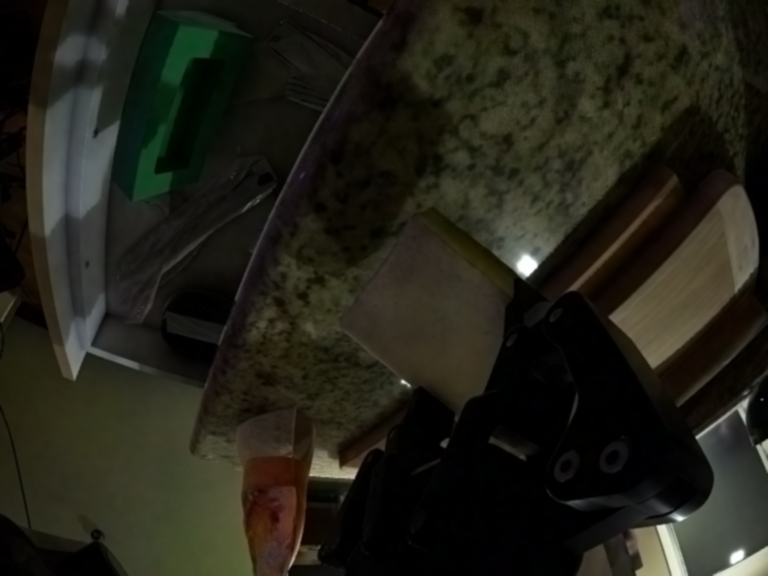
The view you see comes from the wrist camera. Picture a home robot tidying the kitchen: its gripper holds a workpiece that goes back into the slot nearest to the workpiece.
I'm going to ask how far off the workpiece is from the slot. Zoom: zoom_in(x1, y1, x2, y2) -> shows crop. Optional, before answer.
zoom_in(50, 80, 510, 540)
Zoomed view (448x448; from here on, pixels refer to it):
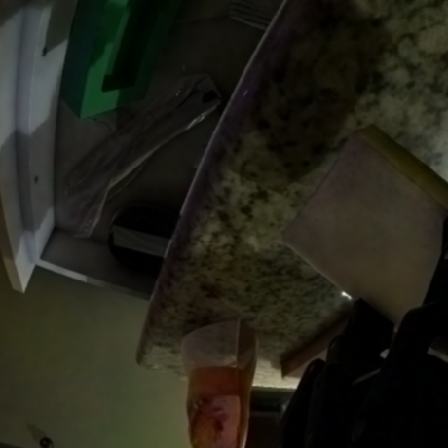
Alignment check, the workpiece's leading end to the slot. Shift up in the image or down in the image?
down
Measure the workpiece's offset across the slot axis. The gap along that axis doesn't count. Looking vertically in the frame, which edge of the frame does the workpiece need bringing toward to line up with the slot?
The bottom edge
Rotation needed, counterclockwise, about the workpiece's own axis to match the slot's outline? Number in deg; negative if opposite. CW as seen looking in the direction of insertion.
-3.9
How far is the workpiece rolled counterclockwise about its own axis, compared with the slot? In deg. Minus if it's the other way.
3.9
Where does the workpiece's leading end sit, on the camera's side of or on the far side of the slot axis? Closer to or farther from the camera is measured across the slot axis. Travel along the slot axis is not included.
camera's side
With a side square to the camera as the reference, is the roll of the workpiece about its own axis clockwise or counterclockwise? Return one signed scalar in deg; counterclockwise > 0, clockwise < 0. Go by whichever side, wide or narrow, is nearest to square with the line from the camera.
34.1
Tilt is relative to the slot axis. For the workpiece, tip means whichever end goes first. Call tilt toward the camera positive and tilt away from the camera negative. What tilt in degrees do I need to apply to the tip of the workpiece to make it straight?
+4.3°
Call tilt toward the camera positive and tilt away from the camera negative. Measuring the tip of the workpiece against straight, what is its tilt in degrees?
-4.3°
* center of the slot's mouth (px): (133, 37)
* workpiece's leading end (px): (321, 183)
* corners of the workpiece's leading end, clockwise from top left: (351, 131), (370, 119), (301, 220), (278, 240)
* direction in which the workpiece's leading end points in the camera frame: [-0.77, -0.63, 0.09]
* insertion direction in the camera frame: [-0.78, -0.63, 0.01]
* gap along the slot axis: 144.1 mm
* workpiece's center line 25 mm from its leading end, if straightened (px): (363, 218)
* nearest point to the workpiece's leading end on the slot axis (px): (319, 186)
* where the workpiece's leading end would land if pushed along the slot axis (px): (130, 31)
